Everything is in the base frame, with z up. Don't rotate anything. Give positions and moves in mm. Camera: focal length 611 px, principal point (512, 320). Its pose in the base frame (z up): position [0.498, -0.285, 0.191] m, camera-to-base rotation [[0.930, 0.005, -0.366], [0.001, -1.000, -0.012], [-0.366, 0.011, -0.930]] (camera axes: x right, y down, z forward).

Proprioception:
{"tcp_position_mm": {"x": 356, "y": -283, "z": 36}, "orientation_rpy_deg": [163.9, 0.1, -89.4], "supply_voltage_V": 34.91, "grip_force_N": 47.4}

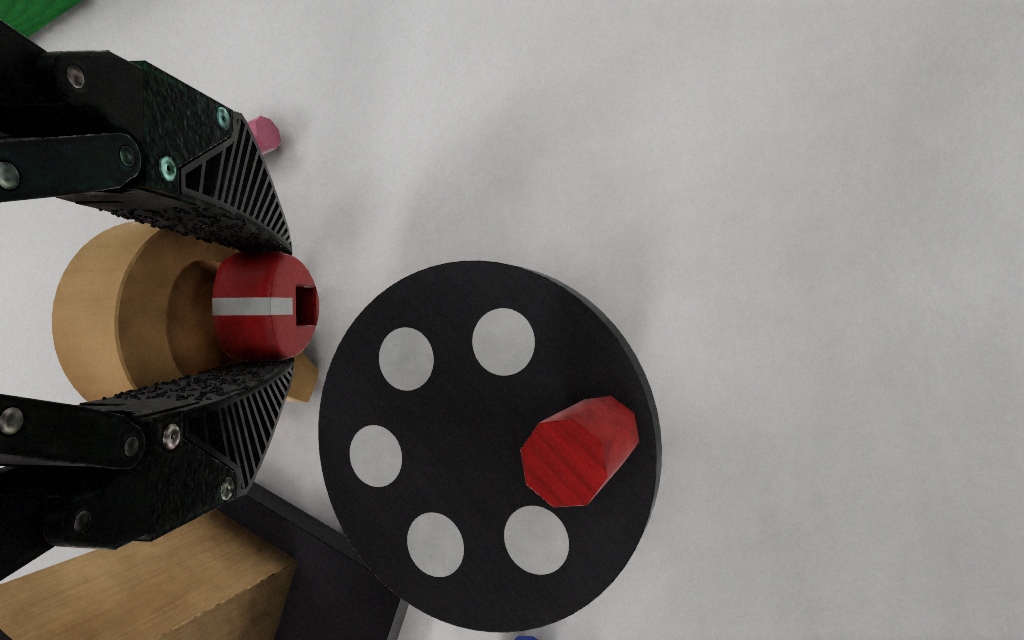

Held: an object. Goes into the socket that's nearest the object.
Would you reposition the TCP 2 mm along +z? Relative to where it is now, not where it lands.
{"x": 0, "y": 0, "z": 2}
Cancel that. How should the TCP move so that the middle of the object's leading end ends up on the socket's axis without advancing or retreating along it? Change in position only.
{"x": 0, "y": -5, "z": 3}
